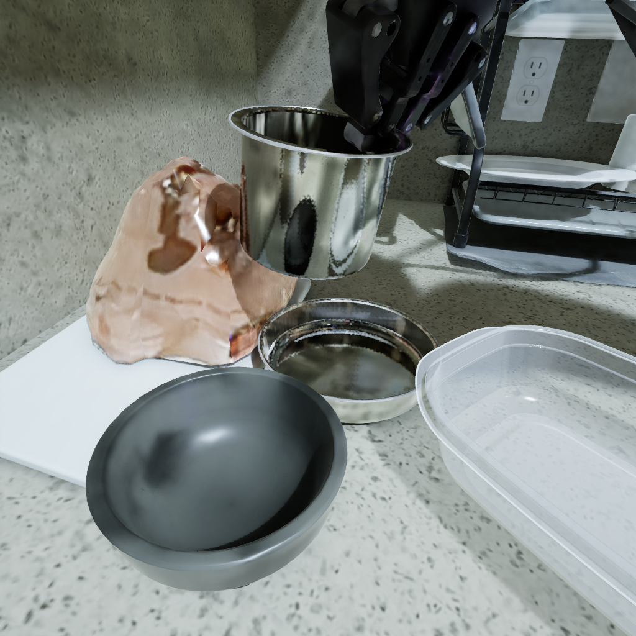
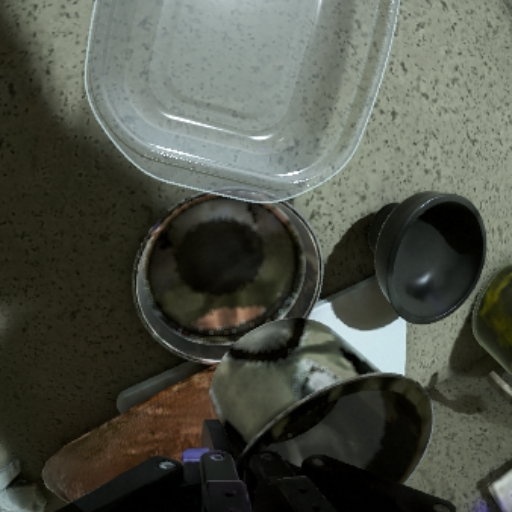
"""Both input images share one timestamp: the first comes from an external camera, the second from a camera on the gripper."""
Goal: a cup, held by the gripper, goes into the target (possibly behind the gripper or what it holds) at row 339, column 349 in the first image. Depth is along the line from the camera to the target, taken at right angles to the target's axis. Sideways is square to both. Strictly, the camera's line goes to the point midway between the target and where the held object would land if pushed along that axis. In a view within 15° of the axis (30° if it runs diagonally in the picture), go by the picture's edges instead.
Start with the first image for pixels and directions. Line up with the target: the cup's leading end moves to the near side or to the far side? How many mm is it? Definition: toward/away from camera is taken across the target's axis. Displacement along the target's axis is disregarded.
Near side, 4.3 mm
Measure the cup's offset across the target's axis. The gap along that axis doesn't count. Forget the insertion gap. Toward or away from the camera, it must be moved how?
Toward the camera
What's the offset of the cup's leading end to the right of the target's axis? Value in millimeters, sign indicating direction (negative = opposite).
-34.7
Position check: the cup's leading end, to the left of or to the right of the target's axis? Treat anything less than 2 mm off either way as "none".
Left
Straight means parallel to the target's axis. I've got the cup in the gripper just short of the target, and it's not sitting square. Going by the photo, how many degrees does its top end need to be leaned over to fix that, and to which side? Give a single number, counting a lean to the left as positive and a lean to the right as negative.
6°
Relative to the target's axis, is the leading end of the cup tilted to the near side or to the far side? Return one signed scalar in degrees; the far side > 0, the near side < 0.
6
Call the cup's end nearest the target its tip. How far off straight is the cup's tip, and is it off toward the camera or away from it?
6°, away from the camera
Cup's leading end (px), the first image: (305, 246)
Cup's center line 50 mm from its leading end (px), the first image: (316, 171)
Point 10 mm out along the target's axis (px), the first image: (350, 328)
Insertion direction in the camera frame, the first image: [-0.04, 0.86, 0.51]
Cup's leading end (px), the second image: (281, 385)
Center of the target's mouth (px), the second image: (232, 285)
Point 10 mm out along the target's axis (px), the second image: (235, 292)
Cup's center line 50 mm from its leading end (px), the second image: (315, 440)
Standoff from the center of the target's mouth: 69.4 mm
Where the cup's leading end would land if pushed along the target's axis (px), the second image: (252, 322)
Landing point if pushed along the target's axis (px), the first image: (303, 333)
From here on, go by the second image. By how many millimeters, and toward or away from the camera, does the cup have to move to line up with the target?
34.9 mm toward the camera.
